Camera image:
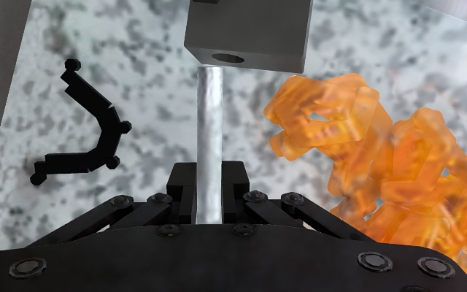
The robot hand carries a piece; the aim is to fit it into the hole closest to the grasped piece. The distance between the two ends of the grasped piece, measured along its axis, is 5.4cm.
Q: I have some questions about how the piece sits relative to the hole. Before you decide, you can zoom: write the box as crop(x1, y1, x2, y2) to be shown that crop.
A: crop(160, 10, 310, 160)
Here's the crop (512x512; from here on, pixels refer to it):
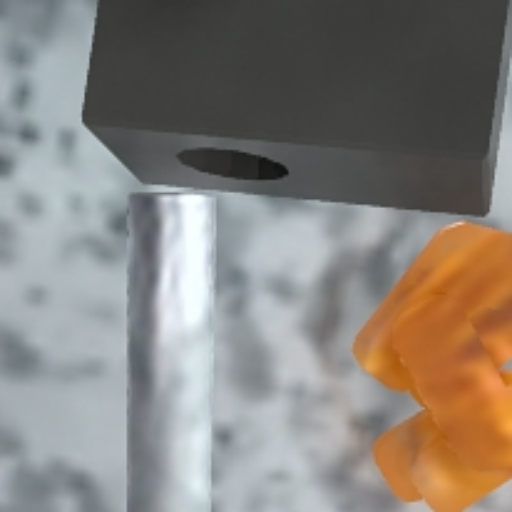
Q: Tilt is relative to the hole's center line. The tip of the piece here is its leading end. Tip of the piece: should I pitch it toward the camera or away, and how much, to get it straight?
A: Away, 15°
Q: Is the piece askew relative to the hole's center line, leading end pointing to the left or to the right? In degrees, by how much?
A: 7° left
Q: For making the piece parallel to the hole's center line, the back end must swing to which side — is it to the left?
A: yes
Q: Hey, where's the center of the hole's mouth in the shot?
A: (232, 164)
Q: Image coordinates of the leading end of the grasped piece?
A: (172, 195)
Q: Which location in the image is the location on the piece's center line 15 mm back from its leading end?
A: (170, 360)
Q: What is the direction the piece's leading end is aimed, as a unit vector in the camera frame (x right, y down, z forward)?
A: [0.03, -0.97, -0.24]
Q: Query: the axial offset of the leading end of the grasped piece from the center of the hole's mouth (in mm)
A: 3.5
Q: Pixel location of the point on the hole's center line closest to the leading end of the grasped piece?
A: (227, 202)
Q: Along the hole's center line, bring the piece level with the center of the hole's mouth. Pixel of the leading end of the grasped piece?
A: (177, 157)
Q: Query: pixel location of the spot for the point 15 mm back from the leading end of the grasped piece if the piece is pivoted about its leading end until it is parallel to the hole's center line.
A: (148, 360)
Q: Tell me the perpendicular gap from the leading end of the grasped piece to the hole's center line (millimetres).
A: 5.0
